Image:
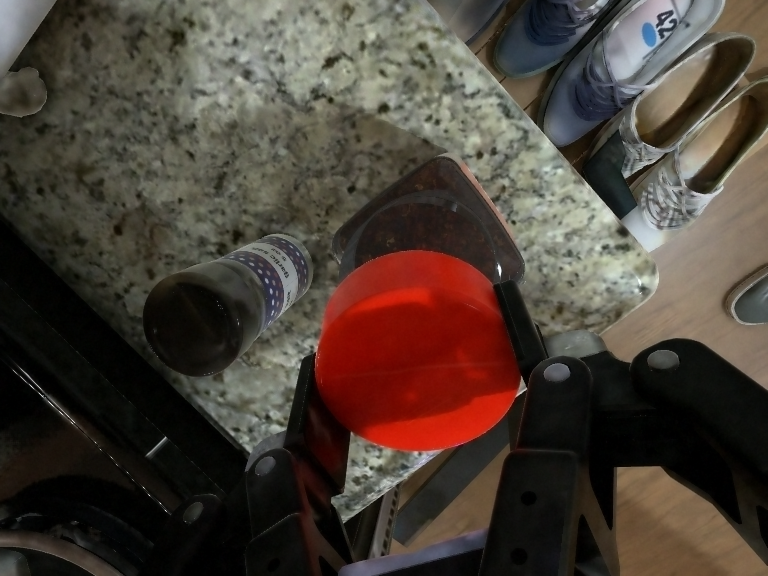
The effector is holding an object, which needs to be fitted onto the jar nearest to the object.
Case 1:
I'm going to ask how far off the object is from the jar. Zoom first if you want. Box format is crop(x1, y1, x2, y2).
crop(160, 136, 600, 576)
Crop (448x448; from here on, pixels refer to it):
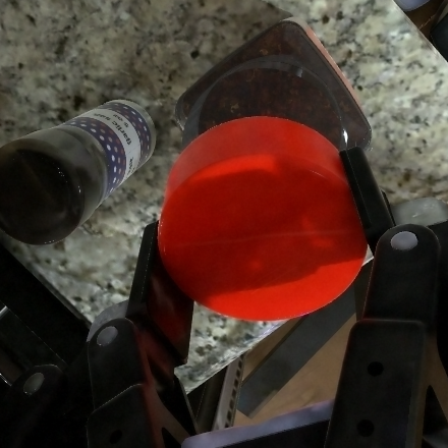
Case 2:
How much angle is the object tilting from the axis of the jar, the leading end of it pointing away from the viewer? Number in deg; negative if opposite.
-11
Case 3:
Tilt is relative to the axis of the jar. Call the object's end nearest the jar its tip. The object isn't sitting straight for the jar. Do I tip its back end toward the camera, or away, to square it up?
Toward
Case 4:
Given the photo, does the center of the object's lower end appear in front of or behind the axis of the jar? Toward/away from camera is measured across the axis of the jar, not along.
behind
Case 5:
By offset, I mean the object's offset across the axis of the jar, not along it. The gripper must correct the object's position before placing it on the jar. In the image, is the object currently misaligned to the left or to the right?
To the right
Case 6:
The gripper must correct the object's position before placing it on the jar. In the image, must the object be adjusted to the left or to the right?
To the left
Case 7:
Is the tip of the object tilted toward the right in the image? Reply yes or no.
no
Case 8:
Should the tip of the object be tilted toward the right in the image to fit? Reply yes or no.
yes
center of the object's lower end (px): [259, 200]
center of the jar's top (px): [261, 151]
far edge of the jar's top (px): [239, 224]
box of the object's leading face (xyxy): [166, 115, 354, 270]
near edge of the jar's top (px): [286, 71]
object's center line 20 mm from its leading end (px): [260, 243]
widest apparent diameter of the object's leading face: 188 px
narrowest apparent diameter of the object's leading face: 156 px
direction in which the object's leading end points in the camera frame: [0.03, -0.49, 0.87]
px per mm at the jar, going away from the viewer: 3.2
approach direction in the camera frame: [0.16, -0.27, 0.95]
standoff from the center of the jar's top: 8.3 mm
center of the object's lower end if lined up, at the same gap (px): [259, 158]
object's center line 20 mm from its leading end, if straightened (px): [251, 227]
